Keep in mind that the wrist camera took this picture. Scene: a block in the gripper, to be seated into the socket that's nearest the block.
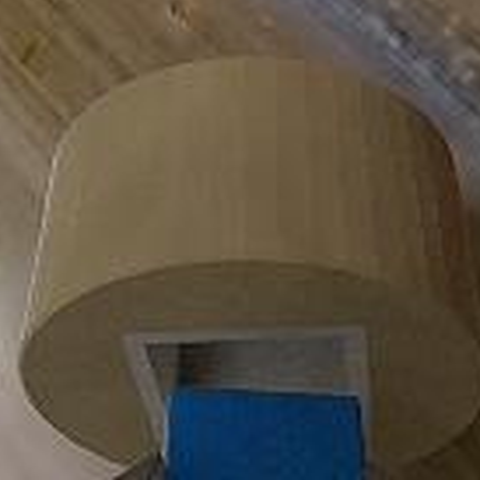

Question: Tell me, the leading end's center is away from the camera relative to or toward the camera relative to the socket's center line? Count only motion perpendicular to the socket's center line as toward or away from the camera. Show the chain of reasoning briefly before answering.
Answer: Leading end at (255, 432), socket at (253, 388)
Gap along the axis ≈ 7.4 mm
Pushed straight in, it lands at (255, 376)
Its miss has a component of 12.0 px toward the camera
Scale that way ≈ 3.37 px/mm
Offset = 12.0 / 3.37 = 3.6 mm
Answer: Toward
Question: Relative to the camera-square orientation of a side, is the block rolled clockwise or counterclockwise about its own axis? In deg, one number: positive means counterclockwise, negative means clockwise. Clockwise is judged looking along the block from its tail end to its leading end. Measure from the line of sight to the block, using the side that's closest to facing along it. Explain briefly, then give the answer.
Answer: Across its leading end, its midline runs from (164, 428) to (345, 437)
Square to the camera, that would run from (164, 432) to (346, 433)
So it's rolled about 6° clockwise
Answer: -6
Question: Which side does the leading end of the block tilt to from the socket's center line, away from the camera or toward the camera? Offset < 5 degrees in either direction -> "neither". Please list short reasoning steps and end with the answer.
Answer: If it were straight, the block would be seen about 67° from end-on
It's seen about 67° from end-on
Its tail end leans 67 - 67 = 0°
Answer: neither
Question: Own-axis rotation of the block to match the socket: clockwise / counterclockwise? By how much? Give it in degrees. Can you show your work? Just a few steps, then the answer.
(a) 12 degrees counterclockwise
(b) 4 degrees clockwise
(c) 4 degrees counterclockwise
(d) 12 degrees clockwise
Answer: Across its leading end, its midline runs from (164, 428) to (345, 437)
Matched to the socket, that would run from (165, 436) to (346, 429)
So it's rolled about 12° clockwise
Answer: a
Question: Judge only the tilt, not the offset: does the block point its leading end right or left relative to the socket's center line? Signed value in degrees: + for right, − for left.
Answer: -1
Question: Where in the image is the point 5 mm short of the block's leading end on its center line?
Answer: (256, 473)
